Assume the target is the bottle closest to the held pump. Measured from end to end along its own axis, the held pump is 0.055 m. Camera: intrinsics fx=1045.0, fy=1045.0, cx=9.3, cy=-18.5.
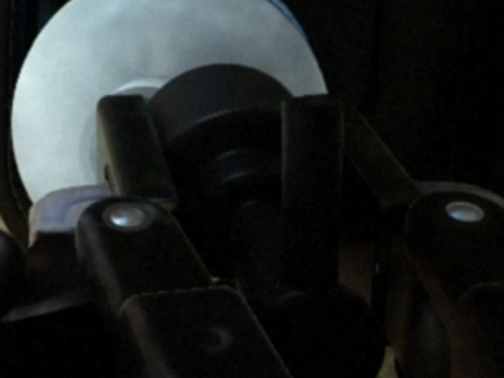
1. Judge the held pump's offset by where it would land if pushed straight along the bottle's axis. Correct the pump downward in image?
Yes

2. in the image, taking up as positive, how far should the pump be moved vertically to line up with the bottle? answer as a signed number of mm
-4.5 mm

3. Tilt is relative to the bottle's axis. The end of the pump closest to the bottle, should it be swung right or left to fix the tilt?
It should be swung right.

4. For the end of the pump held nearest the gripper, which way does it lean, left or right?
right

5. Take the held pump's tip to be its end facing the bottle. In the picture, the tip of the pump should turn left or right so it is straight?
right

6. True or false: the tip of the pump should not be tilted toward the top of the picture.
True

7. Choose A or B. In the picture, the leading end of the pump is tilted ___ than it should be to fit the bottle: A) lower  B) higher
B

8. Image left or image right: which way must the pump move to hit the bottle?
Image left
